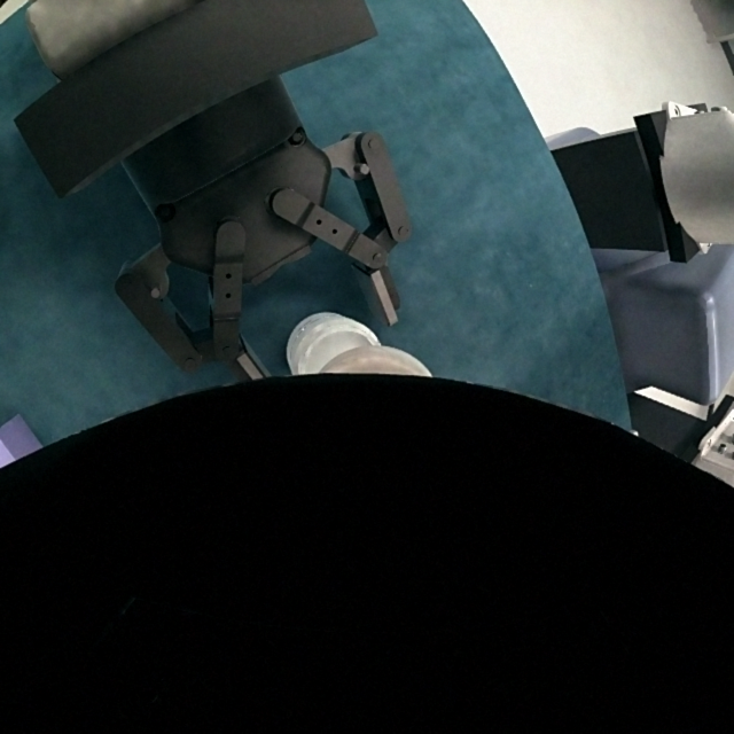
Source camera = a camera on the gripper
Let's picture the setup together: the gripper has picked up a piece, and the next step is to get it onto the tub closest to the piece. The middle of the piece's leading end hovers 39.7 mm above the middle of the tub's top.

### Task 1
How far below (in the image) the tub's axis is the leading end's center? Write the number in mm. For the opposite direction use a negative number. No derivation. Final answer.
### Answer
6.4

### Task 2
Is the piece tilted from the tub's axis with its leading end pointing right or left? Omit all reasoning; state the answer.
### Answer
right

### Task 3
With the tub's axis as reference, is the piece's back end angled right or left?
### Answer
left

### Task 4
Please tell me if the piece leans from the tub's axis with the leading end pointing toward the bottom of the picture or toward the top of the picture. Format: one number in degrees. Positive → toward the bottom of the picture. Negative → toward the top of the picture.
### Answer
-4

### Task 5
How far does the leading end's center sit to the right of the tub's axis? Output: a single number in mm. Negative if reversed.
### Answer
2.3

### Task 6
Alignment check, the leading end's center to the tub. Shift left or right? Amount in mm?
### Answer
left, 2.3 mm

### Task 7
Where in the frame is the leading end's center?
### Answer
(374, 409)

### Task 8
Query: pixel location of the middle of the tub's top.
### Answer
(344, 370)

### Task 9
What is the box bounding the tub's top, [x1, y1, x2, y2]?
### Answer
[300, 327, 385, 411]

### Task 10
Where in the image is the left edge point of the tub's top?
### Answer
(300, 374)

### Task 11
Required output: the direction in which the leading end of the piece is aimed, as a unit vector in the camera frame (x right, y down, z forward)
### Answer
[0.02, -0.32, 0.95]

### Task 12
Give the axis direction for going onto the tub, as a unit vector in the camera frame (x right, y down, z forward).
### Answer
[-0.31, -0.25, 0.92]

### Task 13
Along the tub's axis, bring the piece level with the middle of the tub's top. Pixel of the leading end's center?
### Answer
(348, 382)
